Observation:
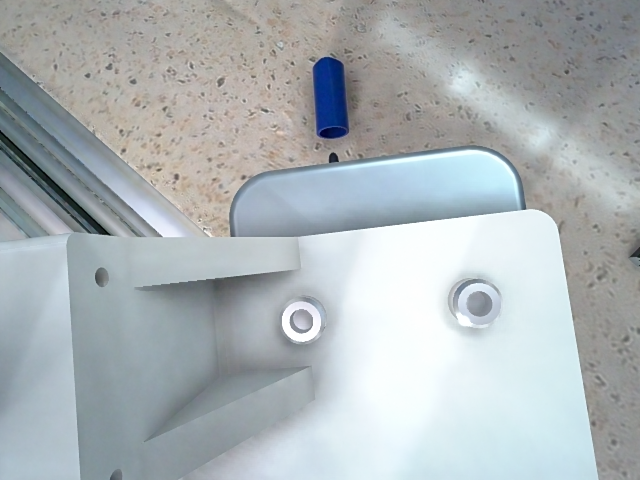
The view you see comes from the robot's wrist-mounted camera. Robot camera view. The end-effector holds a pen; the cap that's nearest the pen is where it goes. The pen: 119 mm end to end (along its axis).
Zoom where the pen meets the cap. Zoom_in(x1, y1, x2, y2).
zoom_in(280, 70, 380, 170)
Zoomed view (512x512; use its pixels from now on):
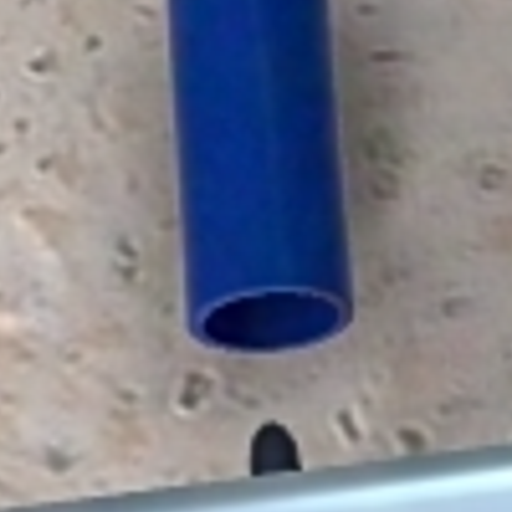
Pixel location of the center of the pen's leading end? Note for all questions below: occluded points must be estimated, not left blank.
(270, 422)
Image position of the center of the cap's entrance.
(270, 321)
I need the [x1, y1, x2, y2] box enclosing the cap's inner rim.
[202, 292, 339, 348]
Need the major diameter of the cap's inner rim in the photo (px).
137
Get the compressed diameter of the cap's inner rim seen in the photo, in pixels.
54
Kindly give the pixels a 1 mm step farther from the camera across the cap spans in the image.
4.4
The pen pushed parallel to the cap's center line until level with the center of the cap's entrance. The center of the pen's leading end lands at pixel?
(260, 284)
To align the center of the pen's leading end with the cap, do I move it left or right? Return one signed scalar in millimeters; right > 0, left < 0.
0.7
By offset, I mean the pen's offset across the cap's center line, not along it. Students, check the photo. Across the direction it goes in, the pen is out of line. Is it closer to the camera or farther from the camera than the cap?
Closer
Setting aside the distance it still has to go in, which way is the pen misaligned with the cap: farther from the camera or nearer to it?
Nearer
